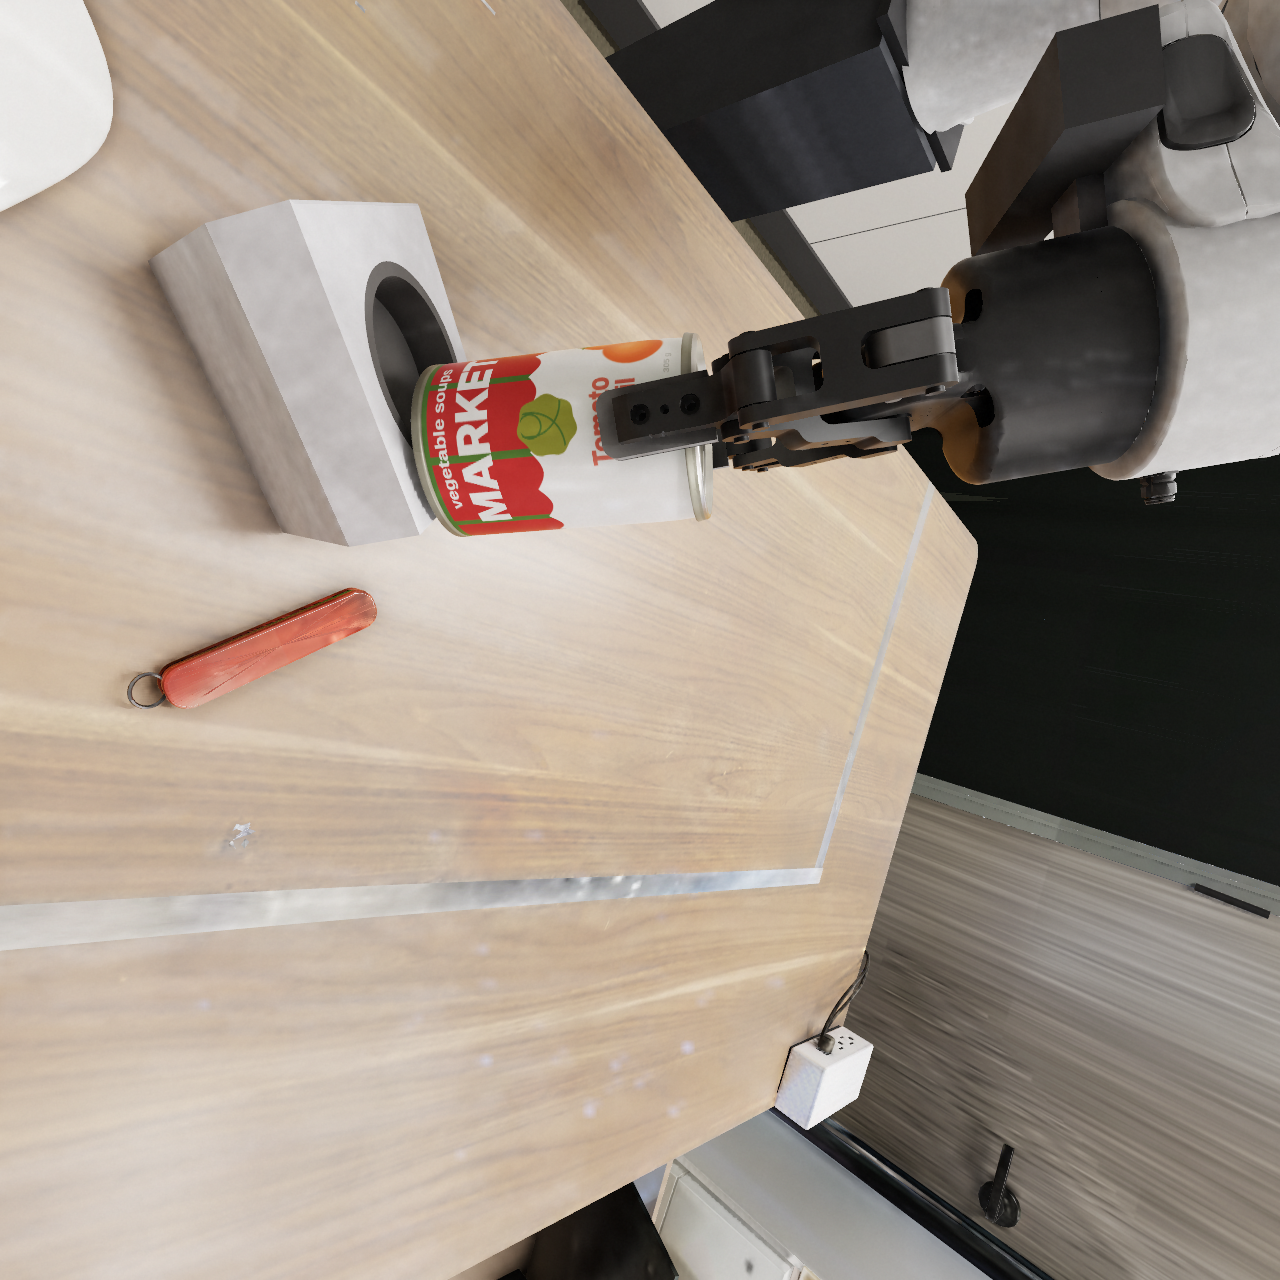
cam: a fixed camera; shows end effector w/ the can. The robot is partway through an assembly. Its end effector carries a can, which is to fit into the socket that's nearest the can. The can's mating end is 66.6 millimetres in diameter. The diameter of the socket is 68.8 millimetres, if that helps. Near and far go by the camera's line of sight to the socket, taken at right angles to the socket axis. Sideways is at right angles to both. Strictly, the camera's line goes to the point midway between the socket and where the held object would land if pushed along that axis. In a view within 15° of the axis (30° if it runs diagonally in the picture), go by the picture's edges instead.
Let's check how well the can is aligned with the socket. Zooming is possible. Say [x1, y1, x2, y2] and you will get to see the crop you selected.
[280, 100, 850, 670]
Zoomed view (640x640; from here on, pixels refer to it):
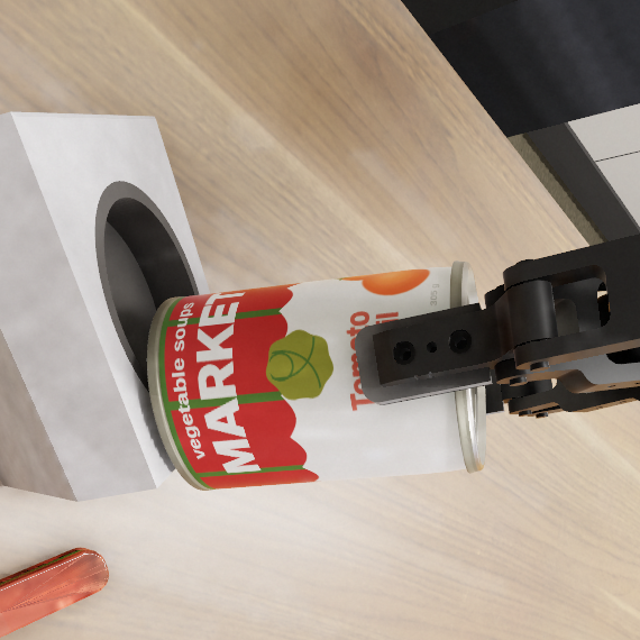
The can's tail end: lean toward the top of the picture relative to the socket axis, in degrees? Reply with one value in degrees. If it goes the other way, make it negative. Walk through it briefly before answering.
Leading end at x=193, y=396
50 mm back along its center line: x=327, y=383
If it were straight, that would be at x=326, y=371
The difference has a component of 12.3 px toward the bottom of the picture
At about 3.02 px/mm, that's 12.3 / 3.02 = 4.1 mm
Its tail end leans asin(4.1 / 50) = 5° that way, so its leading end points toward the top of the picture
=> -5
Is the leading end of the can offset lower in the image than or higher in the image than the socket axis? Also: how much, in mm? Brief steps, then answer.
Leading end at x=193, y=396, socket at x=160, y=305
Gap along the axis ≈ 4.9 mm
Pushed straight in, it lands at x=180, y=399
Its miss has a component of 96.2 px toward the bottom of the picture
Scale that way ≈ 3.01 px/mm
Offset = 96.2 / 3.01 = 32.0 mm
=> 32.0 mm lower
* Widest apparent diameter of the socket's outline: 216 px
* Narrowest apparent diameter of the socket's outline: 79 px
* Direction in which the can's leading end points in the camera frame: [-0.98, 0.04, 0.18]
